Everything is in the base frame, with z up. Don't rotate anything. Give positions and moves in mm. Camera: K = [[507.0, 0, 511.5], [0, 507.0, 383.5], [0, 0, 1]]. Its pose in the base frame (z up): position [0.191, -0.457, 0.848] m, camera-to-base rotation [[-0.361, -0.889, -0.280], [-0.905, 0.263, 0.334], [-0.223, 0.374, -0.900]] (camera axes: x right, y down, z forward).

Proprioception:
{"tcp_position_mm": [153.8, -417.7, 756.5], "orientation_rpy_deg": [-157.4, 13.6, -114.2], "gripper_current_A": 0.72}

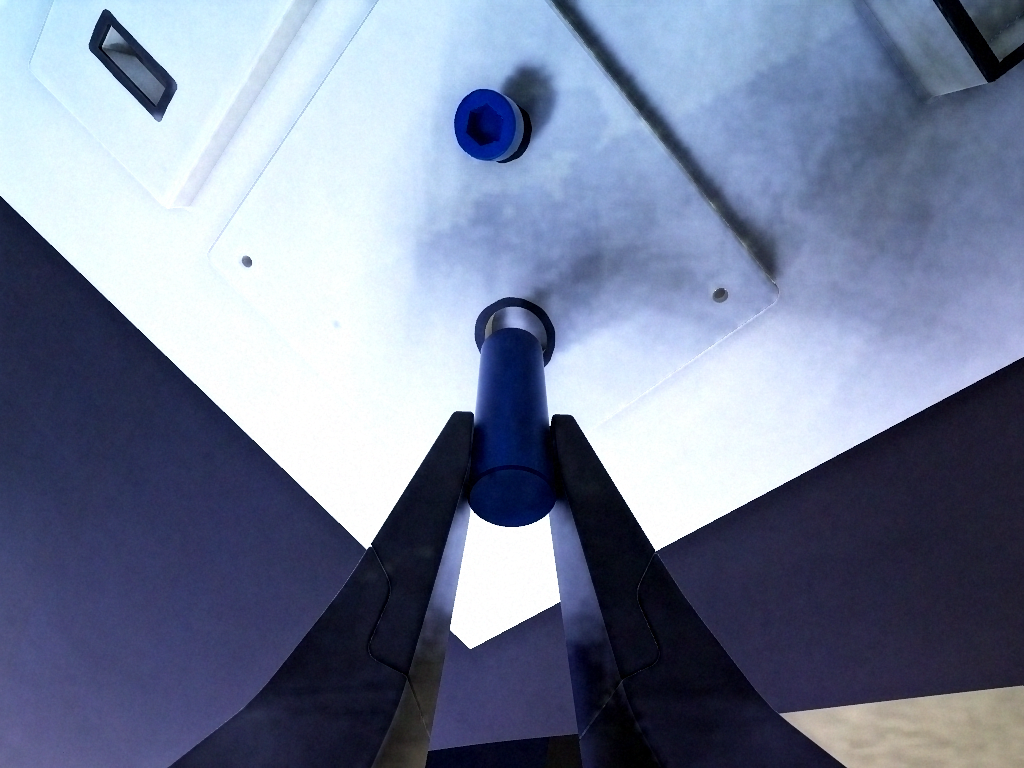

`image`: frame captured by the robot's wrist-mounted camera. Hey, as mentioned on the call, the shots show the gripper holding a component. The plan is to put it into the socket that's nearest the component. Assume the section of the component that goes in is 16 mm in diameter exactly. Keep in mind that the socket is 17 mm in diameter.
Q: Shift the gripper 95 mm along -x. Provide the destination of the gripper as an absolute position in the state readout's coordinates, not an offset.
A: [58.8, -417.7, 756.5]
